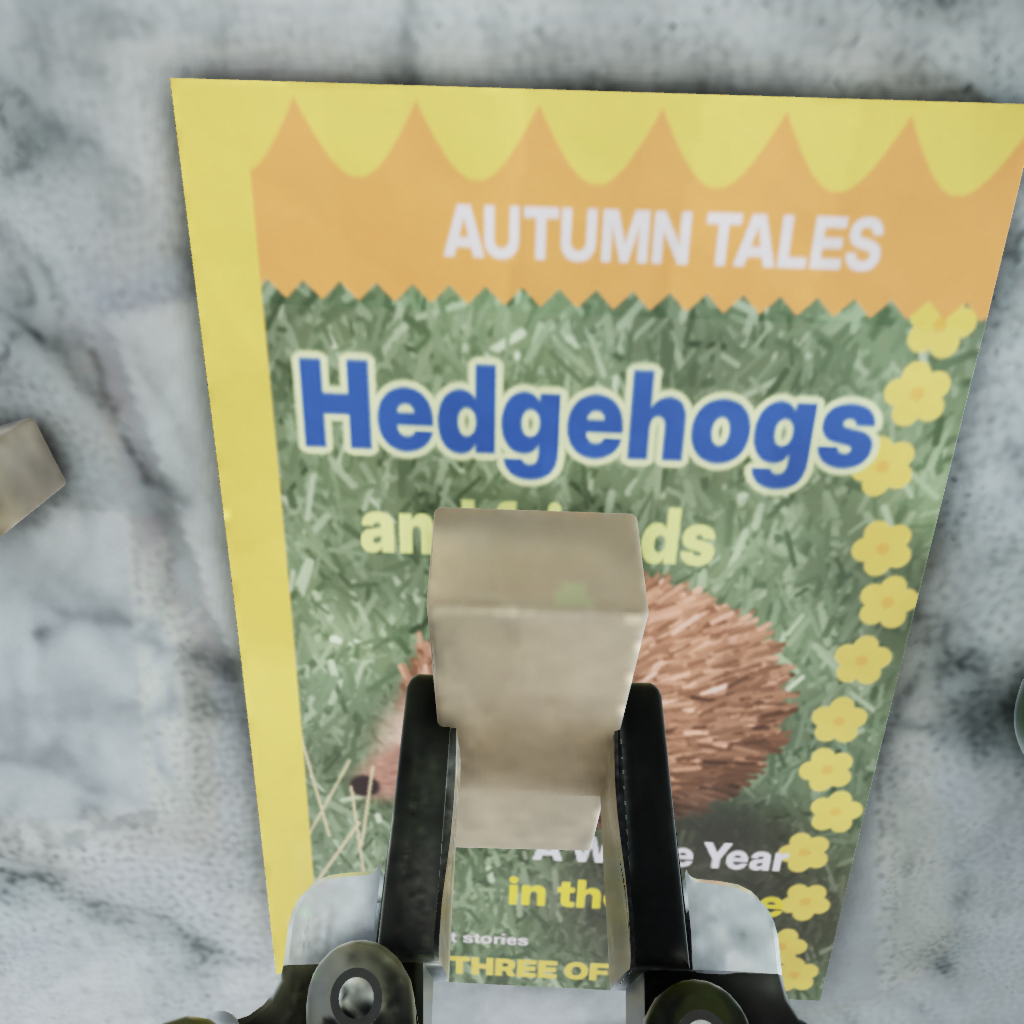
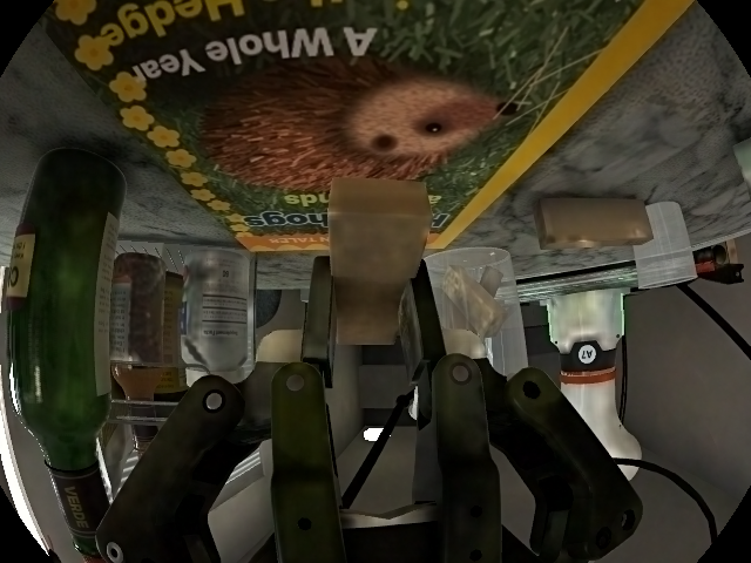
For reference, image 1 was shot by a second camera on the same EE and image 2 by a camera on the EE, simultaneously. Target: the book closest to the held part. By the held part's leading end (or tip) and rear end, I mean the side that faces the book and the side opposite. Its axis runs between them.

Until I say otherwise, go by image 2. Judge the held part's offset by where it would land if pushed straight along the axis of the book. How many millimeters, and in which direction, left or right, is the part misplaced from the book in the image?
6.5 mm, right
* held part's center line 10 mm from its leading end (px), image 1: (526, 722)
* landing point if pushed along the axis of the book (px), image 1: (529, 575)
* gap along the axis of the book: 30.0 mm
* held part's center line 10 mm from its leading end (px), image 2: (371, 286)
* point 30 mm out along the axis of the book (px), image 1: (567, 737)
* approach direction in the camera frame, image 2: [-0.04, -0.98, 0.17]
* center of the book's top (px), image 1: (563, 640)
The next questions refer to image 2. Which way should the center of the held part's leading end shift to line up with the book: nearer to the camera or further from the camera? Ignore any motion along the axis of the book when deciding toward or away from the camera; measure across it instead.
nearer
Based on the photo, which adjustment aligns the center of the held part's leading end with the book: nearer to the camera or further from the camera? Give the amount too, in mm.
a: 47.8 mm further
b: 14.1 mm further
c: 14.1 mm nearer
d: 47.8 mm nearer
c
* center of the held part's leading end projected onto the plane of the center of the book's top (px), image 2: (367, 189)
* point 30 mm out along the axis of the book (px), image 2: (350, 253)
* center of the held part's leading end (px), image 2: (370, 263)
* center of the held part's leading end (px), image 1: (526, 664)
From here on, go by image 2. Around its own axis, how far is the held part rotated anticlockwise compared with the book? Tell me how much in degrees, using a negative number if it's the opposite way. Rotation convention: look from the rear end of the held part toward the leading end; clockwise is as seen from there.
0
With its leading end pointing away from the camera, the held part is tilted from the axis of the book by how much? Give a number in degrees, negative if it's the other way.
26
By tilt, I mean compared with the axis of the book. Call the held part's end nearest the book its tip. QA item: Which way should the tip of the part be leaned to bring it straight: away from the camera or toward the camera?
The tip should be leaned 26° toward the camera.
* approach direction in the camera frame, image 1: [0.03, -0.39, 0.92]
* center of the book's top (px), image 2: (349, 171)
